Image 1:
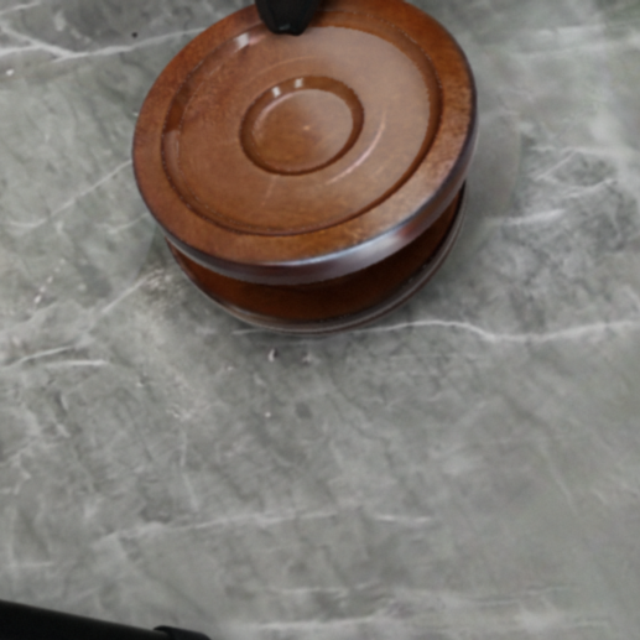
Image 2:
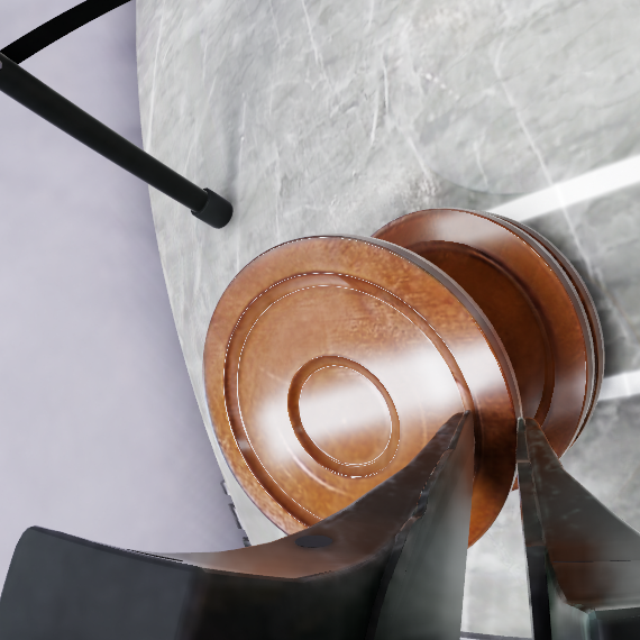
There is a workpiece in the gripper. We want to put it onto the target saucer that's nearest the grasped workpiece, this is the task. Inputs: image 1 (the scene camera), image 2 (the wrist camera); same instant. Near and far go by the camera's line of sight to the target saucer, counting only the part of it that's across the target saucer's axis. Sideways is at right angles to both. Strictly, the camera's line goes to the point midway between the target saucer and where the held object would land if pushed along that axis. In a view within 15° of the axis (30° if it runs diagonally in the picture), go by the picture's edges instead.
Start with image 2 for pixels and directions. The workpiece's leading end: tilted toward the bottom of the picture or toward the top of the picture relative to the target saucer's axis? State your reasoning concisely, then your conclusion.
Leading end at (352, 409)
10 mm back along its center line: (337, 421)
If it were straight, that would be at (331, 419)
The difference has a component of 3.6 px toward the bottom of the picture
At about 3.27 px/mm, that's 3.6 / 3.27 = 1.1 mm
Its rear end leans asin(1.1 / 10) = 6° that way, so its leading end points toward the top of the picture
Answer: Up
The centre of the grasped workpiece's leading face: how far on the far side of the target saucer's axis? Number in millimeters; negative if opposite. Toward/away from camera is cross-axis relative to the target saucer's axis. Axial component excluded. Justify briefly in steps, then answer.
Image 2: leading end at (352, 409), target saucer at (441, 361)
Image 1: leading end at (306, 141), target saucer at (307, 174)
Let g be the gap along the axis, d the offset away from image 2's camera, and s the offset downward in image 2
s ≈ 2.2 mm
In image 2 it looks 32.7 mm out along the axis: 0.58 g + 0.81 d - 0.01 s = 32.7
In image 1 it looks 9.8 mm out along the axis: 0.45 g - 0.87 d + 0.18 s = 9.8
Solving: g = 41.5 mm, d = 10.7 mm
Answer: 10.7
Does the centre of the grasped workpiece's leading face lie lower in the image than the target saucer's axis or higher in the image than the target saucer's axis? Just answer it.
Lower
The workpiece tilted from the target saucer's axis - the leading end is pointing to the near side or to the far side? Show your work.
If it were straight, the workpiece would be seen about 47° from end-on
It's seen about 36° from end-on
Its rear end leans 47 - 36 = 11° to the near side, so its leading end points to the far side
Answer: Far side
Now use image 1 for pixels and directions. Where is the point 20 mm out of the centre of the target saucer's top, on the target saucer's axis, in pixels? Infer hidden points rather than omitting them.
(296, 150)
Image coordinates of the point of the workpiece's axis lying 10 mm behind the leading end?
(300, 121)
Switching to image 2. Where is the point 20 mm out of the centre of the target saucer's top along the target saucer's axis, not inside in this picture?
(410, 375)
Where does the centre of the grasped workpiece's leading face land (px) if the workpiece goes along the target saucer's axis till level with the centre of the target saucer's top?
(423, 376)
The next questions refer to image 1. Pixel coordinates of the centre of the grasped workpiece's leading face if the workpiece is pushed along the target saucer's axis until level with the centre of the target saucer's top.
(329, 192)
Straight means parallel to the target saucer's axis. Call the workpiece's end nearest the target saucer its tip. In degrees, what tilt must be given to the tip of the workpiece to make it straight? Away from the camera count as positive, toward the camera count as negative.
+12°
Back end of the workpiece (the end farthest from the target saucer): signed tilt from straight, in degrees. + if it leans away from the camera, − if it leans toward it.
12°
